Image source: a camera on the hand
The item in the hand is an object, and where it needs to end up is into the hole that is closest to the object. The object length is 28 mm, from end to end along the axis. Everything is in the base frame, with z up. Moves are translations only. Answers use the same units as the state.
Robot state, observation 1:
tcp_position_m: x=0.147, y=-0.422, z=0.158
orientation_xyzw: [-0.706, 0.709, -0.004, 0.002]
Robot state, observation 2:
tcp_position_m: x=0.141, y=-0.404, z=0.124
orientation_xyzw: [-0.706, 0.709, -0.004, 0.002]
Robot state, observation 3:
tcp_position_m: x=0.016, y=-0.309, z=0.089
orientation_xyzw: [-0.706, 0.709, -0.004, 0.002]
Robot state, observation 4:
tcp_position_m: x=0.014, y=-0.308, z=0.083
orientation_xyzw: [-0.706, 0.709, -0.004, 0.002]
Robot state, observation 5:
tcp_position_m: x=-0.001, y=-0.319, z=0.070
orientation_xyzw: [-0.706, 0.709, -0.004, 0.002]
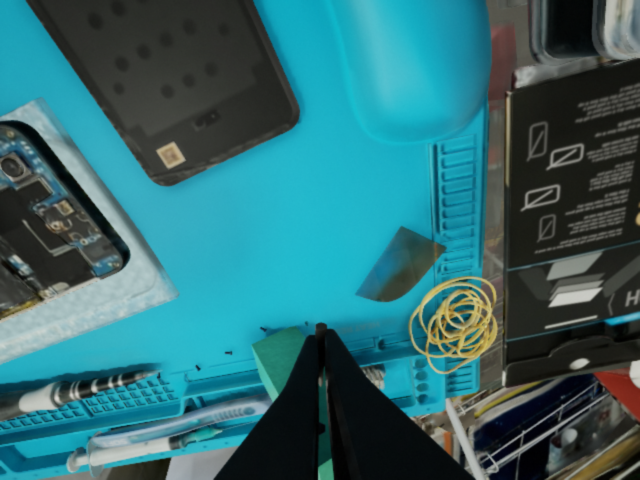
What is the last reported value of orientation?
[-0.706, 0.709, -0.004, 0.002]

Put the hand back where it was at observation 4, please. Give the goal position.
x=0.014, y=-0.308, z=0.083
